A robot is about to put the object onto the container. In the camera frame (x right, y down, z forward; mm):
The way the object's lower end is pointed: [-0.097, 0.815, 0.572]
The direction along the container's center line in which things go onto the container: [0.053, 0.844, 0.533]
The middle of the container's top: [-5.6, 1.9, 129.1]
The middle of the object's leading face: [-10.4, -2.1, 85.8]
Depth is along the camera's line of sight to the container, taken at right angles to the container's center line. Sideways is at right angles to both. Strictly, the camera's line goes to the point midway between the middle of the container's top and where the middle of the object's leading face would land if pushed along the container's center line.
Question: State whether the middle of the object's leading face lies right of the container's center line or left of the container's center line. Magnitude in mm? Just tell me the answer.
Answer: 7.5 mm left

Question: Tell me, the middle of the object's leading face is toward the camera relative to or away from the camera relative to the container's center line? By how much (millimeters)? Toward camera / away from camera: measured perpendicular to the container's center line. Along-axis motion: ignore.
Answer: 33.9 mm toward

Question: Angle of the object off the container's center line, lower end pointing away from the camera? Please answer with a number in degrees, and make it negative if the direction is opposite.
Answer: 4

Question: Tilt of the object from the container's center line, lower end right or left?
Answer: left
